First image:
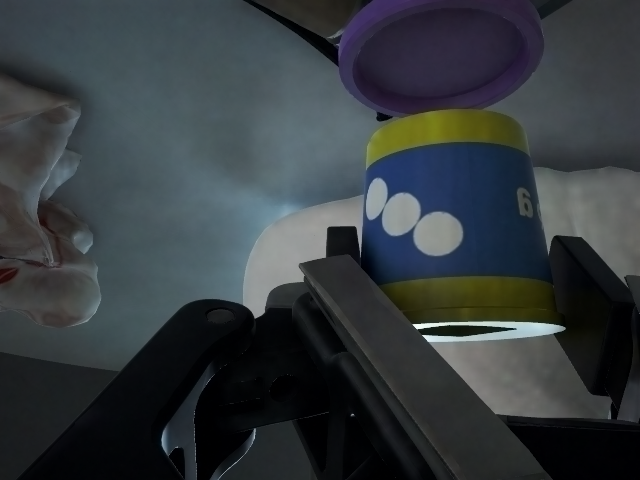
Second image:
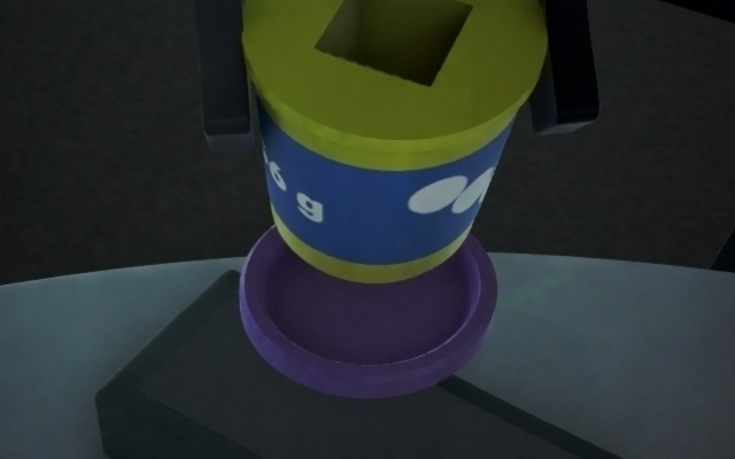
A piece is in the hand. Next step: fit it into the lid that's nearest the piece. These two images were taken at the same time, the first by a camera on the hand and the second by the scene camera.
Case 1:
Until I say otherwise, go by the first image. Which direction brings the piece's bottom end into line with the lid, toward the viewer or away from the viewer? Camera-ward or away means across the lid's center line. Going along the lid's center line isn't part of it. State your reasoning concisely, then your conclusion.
The first image: leading end at [444, 139], lid at [438, 66]
The second image: leading end at [373, 203], lid at [368, 278]
Let g be the gap along the axis, d the offset away from the first image's camera, and s the offset to the right in the first image
s ≈ 0.1 mm
In the first image it looks 17.4 mm out along the axis: 0.81 g + 0.58 d = 17.4
In the second image it looks 14.0 mm out along the axis: 0.69 g - 0.68 d + 0.23 s = 14.0
Solving: g = 21.0 mm, d = 0.7 mm
Final answer: toward
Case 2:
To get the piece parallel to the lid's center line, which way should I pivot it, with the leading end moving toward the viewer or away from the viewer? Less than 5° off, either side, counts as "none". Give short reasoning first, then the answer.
Leading end at [444, 139]
30 mm back along its center line: [451, 260]
If it were straight, that would be at [453, 254]
The difference has a component of 7.0 px away from the viewer
At about 1.5 px/mm, that's 7.0 / 1.5 = 4.7 mm
Its back end leans asin(4.7 / 30) = 9° that way, so its leading end points toward the viewer
Final answer: away
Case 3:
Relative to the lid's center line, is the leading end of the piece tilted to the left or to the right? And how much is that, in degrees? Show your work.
Leading end at [444, 139]
30 mm back along its center line: [451, 260]
If it were straight, that would be at [453, 254]
The difference has a component of 2.5 px to the left
At about 4.41 px/mm, that's 2.5 / 4.41 = 0.6 mm
Its back end leans asin(0.6 / 30) = 1° that way, so its leading end points to the right
Final answer: 1° right
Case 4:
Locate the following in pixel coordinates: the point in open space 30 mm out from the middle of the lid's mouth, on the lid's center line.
[446, 171]
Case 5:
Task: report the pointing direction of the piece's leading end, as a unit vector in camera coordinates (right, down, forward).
[-0.01, -0.97, 0.23]
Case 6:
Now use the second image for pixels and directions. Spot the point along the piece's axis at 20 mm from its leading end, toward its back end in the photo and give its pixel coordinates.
[380, 131]
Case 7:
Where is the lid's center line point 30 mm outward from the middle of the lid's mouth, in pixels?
[373, 164]
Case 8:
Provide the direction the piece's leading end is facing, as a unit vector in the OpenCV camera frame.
[-0.06, 0.60, 0.80]
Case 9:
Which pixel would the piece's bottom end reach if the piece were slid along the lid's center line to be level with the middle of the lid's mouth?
[369, 280]
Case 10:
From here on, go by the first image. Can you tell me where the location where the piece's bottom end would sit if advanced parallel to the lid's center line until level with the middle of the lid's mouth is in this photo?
[439, 68]
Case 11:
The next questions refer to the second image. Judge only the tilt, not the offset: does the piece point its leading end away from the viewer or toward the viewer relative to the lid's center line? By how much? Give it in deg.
9° away
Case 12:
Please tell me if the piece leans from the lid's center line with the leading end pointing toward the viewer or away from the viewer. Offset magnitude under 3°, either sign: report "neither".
away
